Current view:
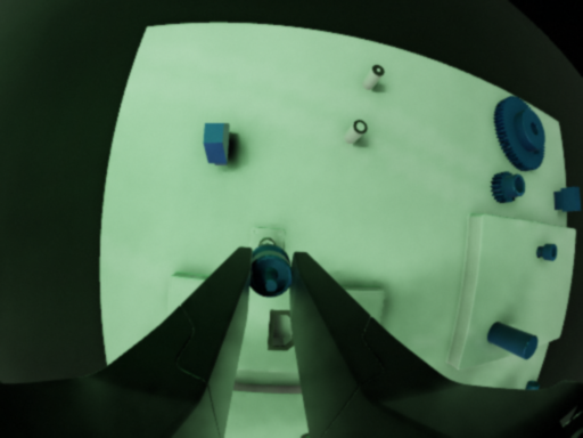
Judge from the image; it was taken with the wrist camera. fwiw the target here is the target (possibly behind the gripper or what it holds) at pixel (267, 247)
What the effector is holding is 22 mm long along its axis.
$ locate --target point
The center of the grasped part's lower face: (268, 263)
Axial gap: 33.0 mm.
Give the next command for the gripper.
Swing the grasped part's rear end 7 deg up in the image, pivoting on its leading end. Move the grasped part 3.2 mm up in the image. Then slide it straight on.
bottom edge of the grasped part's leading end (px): (269, 283)
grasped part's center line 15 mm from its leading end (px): (270, 277)
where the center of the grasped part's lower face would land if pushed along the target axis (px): (268, 253)
